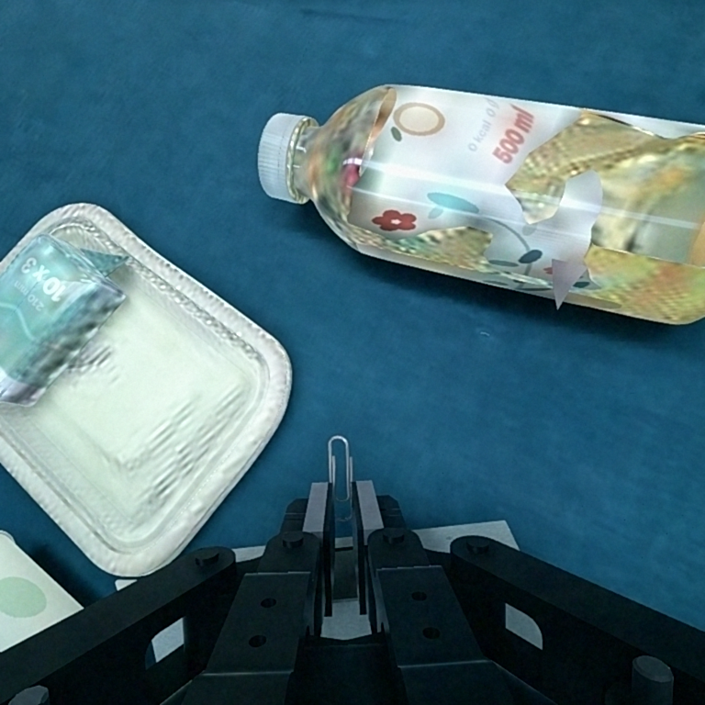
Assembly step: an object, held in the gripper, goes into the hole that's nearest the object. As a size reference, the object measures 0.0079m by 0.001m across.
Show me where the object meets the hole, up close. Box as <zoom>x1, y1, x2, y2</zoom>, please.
<zoom>290, 440, 450, 600</zoom>
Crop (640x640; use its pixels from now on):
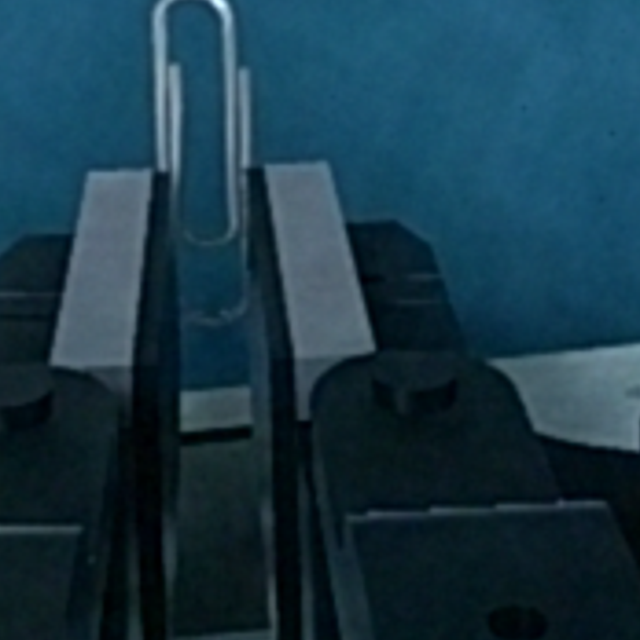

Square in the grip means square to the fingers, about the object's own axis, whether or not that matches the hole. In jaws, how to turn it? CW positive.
-17°

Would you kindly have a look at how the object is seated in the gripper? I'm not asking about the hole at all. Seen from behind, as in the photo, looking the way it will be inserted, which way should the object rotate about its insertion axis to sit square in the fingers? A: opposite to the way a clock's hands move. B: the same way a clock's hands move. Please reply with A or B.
A

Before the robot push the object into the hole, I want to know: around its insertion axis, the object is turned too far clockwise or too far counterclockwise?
Too far clockwise

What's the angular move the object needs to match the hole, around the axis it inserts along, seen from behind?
9 degrees counterclockwise

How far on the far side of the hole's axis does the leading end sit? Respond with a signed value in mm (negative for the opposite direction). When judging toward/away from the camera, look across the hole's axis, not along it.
-5

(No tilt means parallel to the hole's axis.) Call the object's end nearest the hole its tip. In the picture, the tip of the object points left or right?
left

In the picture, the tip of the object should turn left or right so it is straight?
right
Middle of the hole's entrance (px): (200, 437)
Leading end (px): (210, 326)
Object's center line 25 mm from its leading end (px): (200, 27)
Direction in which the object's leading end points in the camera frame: [0.03, 1.00, 0.09]
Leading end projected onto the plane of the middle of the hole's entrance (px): (233, 460)
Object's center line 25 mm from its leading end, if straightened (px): (159, 31)
